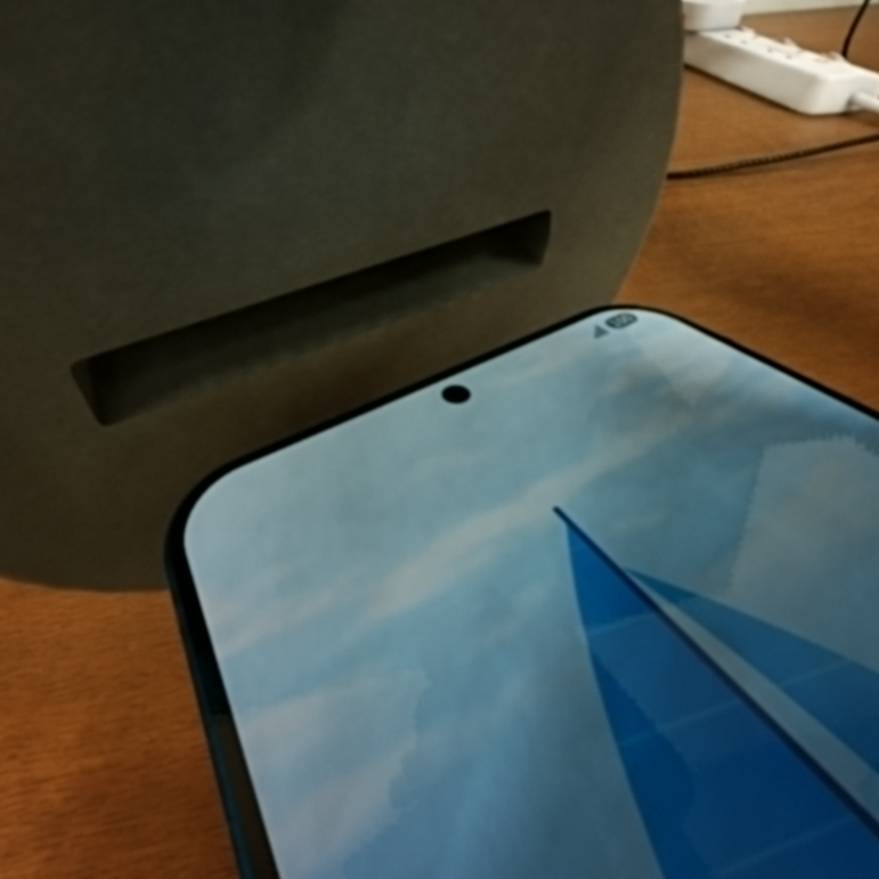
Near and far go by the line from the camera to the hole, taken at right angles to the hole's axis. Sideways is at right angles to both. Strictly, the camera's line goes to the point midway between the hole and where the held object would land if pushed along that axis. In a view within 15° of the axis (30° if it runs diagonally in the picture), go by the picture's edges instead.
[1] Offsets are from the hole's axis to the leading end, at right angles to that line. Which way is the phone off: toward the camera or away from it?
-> Away from the camera, 4 mm.
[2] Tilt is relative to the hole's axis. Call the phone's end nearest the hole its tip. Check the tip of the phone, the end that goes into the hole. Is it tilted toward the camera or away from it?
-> Away from it
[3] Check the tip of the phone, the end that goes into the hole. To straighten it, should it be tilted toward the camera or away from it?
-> Toward the camera
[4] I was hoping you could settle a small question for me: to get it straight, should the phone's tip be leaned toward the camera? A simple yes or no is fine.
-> Yes
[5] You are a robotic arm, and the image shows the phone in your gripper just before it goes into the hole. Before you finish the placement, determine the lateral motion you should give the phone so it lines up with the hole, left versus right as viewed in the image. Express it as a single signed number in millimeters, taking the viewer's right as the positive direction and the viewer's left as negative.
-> -1 mm
